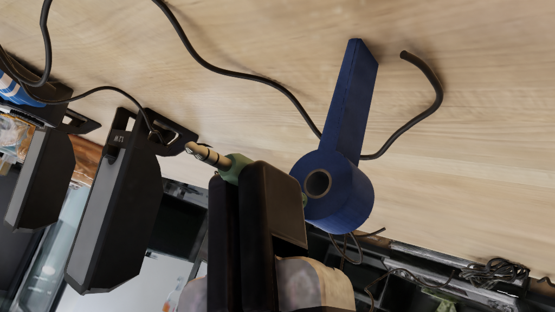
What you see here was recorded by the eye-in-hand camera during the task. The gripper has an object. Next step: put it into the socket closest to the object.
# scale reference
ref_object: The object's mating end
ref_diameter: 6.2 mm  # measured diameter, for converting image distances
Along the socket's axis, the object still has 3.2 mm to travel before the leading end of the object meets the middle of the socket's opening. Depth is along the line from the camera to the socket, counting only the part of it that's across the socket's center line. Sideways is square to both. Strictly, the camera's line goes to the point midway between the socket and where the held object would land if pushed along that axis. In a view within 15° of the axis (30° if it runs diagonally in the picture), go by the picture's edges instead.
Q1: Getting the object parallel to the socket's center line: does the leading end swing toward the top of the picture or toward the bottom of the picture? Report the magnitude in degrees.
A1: 3° down
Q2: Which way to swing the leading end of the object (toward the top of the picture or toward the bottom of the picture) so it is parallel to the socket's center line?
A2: Down
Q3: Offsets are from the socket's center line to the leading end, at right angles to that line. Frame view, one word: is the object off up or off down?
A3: down
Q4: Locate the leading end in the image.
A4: (299, 201)
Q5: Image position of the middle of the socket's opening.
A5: (317, 183)
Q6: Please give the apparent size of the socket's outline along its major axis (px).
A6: 26
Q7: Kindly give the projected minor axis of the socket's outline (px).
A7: 21
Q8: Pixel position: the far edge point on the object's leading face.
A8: (293, 197)
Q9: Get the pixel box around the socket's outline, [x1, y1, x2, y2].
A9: [306, 171, 329, 195]
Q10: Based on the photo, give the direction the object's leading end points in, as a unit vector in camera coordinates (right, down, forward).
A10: [0.55, 0.33, 0.77]
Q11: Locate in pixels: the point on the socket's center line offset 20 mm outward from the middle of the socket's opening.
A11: (285, 161)
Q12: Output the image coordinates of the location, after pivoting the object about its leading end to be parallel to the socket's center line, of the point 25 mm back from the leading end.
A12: (255, 174)
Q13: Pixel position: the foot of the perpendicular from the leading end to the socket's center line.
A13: (312, 180)
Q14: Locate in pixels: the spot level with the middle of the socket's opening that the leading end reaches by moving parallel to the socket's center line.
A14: (304, 204)
